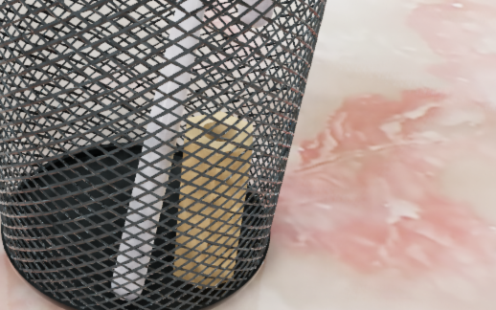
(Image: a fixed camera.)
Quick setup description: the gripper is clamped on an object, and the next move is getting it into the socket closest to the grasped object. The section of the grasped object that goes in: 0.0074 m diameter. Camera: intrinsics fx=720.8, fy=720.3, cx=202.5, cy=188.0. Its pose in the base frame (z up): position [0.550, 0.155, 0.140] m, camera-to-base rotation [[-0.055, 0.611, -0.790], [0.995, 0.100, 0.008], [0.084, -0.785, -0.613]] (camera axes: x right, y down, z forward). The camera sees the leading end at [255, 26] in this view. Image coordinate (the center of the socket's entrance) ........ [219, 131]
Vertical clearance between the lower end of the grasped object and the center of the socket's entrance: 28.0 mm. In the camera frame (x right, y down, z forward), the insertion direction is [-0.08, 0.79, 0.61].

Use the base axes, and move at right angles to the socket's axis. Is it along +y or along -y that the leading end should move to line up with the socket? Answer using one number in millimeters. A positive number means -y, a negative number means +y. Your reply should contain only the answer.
5
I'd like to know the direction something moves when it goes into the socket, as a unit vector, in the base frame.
[0.00, 0.00, -1.00]
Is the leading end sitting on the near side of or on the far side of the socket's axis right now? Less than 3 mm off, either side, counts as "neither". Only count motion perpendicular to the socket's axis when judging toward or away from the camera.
neither
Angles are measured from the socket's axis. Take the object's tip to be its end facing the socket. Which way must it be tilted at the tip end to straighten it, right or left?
left
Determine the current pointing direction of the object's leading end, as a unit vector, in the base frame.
[-0.01, 0.10, -1.00]
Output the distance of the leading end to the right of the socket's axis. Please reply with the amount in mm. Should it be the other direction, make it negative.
5
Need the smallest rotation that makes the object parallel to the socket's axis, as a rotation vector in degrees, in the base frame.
[-6, -1, 0]
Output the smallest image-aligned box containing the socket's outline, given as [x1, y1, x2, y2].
[201, 121, 237, 141]
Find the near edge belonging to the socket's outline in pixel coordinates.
[218, 141]
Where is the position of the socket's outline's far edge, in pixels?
[220, 121]
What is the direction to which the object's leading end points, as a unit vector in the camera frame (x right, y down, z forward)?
[0.01, 0.78, 0.62]
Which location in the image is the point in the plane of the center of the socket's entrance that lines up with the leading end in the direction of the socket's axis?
[240, 135]
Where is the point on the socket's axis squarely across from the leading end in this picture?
[232, 22]
